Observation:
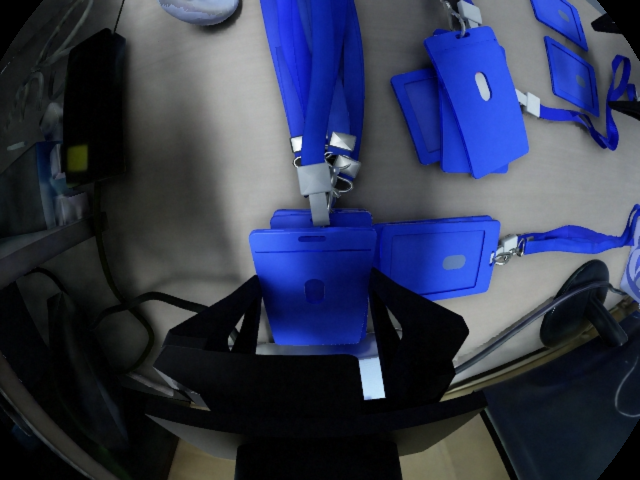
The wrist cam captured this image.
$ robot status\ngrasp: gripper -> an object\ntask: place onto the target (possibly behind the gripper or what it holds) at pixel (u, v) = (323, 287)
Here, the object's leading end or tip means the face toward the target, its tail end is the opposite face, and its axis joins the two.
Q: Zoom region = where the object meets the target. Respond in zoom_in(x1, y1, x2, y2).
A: zoom_in(150, 120, 440, 410)
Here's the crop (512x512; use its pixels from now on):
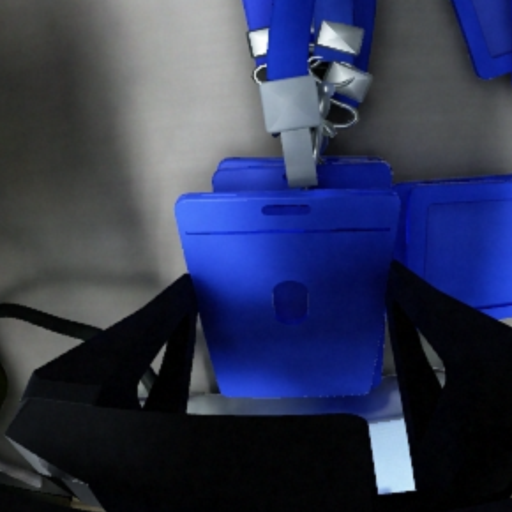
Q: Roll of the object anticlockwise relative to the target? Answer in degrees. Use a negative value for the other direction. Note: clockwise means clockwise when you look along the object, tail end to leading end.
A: -1
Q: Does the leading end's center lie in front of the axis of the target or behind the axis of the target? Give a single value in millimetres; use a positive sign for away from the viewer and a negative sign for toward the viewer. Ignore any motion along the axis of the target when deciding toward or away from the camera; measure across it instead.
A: -3
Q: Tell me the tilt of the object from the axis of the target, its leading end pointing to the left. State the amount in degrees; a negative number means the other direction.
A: -1
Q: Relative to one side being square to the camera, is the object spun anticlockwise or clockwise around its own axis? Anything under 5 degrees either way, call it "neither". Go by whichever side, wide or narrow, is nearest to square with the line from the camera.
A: neither
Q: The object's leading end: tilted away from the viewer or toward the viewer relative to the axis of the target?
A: Toward
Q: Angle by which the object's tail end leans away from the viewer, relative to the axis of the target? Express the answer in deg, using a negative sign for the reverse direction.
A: 17
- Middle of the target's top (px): (306, 295)
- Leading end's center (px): (291, 313)
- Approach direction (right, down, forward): [-0.02, -0.32, 0.95]
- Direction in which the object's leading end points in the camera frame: [-0.01, -0.58, 0.82]
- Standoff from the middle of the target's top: 19 mm
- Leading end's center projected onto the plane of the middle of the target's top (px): (291, 289)
